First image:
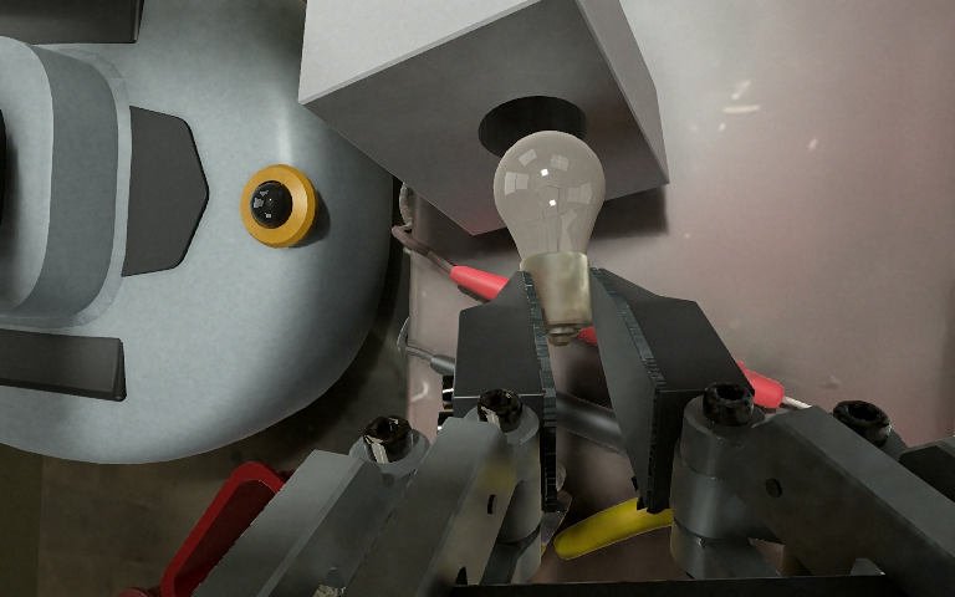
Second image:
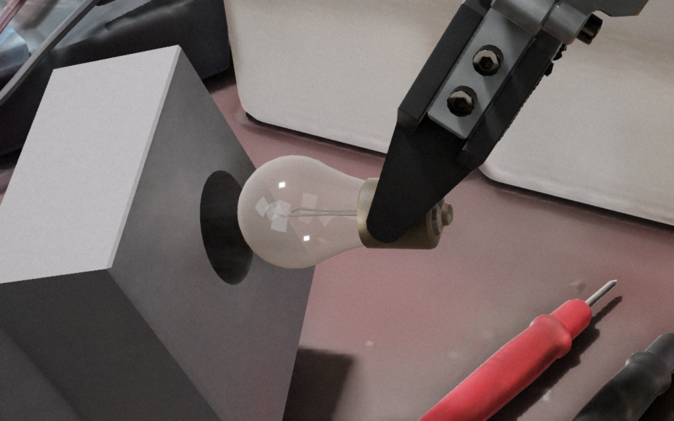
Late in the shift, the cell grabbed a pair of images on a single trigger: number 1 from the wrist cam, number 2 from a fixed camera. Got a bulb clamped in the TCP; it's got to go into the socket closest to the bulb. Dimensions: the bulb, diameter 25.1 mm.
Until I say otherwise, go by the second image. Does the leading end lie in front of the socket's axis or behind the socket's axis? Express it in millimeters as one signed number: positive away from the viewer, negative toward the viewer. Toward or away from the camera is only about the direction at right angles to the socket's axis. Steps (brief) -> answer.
The second image: leading end at (241, 211), socket at (227, 227)
The first image: leading end at (545, 136), socket at (532, 131)
Let g be the gap along the axis, d the offset away from the second image's camera, and s the offset downward in the second image
s ≈ -3.1 mm
In the second image it looks 3.5 mm out along the axis: 0.89 g + 0.45 d = 3.5
In the first image it looks 2.8 mm across the axis (right is positive): 0.91 d - 0.41 s = 2.8
Solving: g = 3.1 mm, d = 1.7 mm
Answer: 1.7
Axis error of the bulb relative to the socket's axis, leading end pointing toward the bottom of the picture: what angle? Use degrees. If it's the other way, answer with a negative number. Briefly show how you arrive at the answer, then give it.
Leading end at (241, 211)
30 mm back along its center line: (369, 213)
If it were straight, that would be at (364, 192)
The difference has a component of 20.8 px toward the bottom of the picture
At about 4.6 px/mm, that's 20.8 / 4.6 = 4.5 mm
Its tail end leans asin(4.5 / 30) = 9° that way, so its leading end points toward the top of the picture
Answer: -9
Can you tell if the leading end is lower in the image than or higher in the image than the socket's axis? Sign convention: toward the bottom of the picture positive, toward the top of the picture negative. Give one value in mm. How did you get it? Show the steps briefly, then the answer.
Leading end at (241, 211), socket at (227, 227)
Gap along the axis ≈ 3.1 mm
Pushed straight in, it lands at (228, 213)
Its miss has a component of 14.0 px toward the top of the picture
Scale that way ≈ 4.46 px/mm
Offset = 14.0 / 4.46 = 3.1 mm
Answer: -3.1
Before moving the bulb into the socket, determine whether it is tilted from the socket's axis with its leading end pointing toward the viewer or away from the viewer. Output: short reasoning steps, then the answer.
Leading end at (241, 211)
30 mm back along its center line: (369, 213)
If it were straight, that would be at (364, 192)
The difference has a component of 3.7 px away from the viewer
At about 1.69 px/mm, that's 3.7 / 1.69 = 2.2 mm
Its tail end leans asin(2.2 / 30) = 4° that way, so its leading end points toward the viewer
Answer: Toward
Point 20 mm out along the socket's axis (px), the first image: (537, 206)
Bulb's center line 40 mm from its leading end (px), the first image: (557, 307)
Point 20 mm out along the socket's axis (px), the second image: (308, 215)
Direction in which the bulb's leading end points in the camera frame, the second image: [-0.95, -0.01, 0.31]
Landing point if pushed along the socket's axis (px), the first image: (544, 124)
